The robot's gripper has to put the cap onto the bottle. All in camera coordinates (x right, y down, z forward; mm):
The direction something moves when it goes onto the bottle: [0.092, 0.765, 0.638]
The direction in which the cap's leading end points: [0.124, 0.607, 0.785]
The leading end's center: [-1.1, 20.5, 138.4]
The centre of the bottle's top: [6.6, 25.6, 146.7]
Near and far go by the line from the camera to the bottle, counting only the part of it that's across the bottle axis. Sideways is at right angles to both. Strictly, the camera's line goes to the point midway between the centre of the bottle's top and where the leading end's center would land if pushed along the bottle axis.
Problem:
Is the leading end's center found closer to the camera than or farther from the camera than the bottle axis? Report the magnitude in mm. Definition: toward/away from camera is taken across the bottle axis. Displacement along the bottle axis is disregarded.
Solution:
2.6 mm closer
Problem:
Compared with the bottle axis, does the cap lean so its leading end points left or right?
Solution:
Right
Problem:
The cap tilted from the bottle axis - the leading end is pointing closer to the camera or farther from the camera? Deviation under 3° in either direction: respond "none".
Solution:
Farther
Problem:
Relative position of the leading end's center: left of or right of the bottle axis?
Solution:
Left
